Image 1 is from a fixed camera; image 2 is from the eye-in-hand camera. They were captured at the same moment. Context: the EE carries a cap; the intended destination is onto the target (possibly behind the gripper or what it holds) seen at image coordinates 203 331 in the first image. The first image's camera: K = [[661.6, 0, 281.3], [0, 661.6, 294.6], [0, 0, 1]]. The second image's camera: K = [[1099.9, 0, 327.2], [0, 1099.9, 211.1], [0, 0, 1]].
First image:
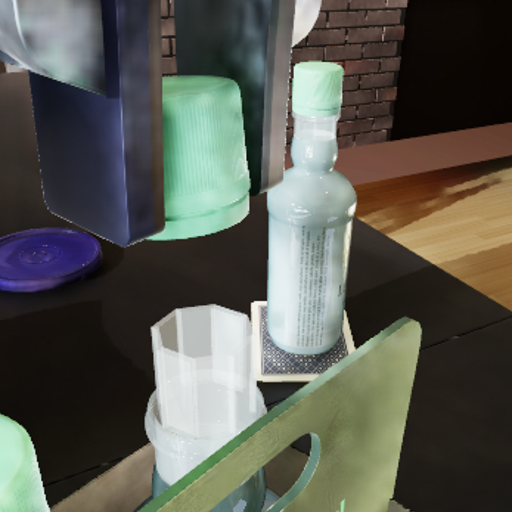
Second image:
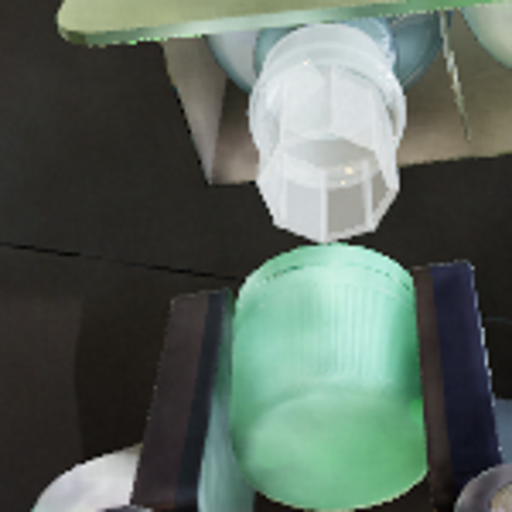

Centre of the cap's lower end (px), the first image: (181, 214)
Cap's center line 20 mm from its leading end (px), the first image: (166, 102)
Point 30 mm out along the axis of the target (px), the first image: (197, 184)
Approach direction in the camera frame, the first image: [-0.03, 0.86, 0.50]
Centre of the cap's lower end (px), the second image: (329, 313)
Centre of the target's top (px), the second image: (328, 186)
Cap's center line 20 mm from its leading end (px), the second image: (334, 434)
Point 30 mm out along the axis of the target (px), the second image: (330, 316)
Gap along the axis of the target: 22.5 mm
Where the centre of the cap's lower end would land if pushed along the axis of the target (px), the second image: (328, 217)
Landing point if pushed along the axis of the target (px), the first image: (186, 319)
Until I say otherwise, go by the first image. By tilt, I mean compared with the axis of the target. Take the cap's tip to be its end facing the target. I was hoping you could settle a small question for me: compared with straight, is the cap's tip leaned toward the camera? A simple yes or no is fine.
Yes
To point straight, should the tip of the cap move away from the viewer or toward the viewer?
away
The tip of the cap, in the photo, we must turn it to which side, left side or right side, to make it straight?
left
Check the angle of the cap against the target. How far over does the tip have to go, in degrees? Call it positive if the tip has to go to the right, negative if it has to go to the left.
-4°
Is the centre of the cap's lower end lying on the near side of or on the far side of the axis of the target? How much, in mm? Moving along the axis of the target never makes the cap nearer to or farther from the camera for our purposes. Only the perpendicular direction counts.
Far side, 4.6 mm
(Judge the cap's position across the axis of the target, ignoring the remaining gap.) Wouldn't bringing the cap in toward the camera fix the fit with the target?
Yes
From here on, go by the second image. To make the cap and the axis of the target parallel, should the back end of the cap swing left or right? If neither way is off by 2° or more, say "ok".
ok
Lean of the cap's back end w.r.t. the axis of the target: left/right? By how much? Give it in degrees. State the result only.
Right, 1°
